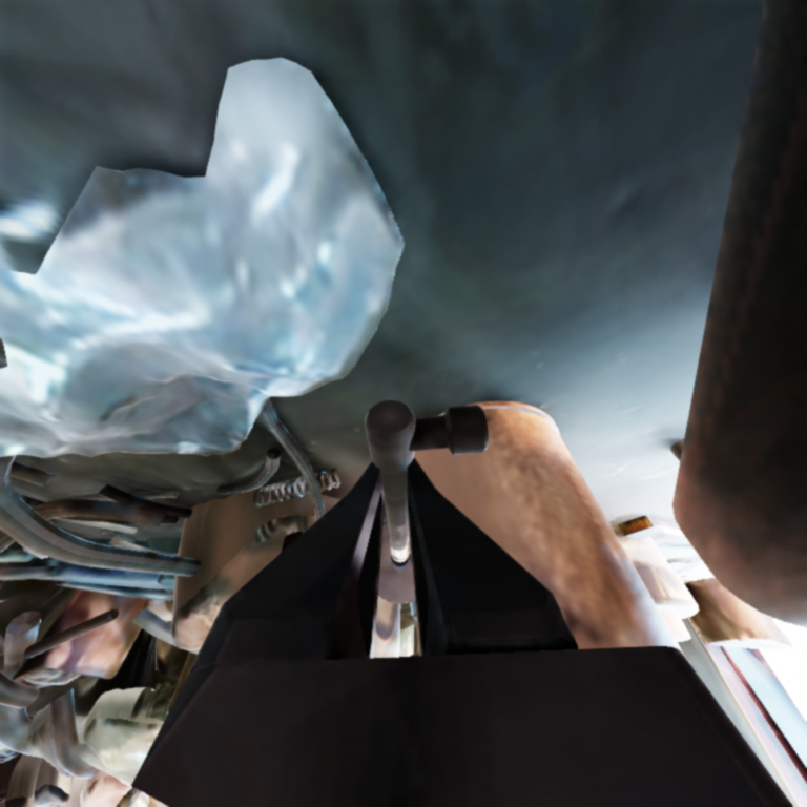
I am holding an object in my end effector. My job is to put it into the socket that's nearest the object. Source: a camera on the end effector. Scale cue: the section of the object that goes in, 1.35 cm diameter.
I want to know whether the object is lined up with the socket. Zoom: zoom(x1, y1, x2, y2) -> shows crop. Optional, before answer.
zoom(340, 500, 450, 610)
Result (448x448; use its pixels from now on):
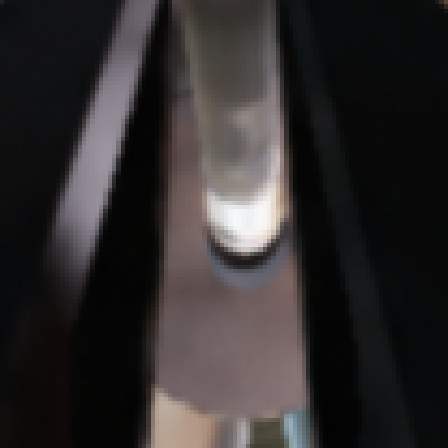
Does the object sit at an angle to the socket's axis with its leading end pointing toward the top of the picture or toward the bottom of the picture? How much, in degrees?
19 degrees down
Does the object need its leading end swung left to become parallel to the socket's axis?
Yes
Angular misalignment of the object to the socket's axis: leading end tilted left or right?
Right
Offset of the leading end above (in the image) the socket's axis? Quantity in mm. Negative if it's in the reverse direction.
+7.1
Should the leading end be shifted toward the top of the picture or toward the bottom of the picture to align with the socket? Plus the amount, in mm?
7.1 mm down
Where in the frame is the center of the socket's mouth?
(247, 238)
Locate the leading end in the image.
(245, 213)
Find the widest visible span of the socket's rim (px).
100
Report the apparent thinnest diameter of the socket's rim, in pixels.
87
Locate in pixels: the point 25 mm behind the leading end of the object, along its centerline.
(241, 172)
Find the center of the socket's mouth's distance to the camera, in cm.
25.2 cm
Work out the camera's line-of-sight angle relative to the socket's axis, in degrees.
6
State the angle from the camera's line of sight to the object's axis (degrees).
14
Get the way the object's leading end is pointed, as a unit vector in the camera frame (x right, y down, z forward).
[0.01, 0.69, 0.73]
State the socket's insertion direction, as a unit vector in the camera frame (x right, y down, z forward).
[-0.03, 0.41, 0.91]
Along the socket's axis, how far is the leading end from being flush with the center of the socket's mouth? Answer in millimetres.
Hard to tell from nearly end-on: roughly 15 to 41 mm. A look from the side would settle it.
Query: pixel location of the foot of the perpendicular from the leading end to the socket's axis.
(251, 259)
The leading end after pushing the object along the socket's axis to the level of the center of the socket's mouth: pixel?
(241, 198)
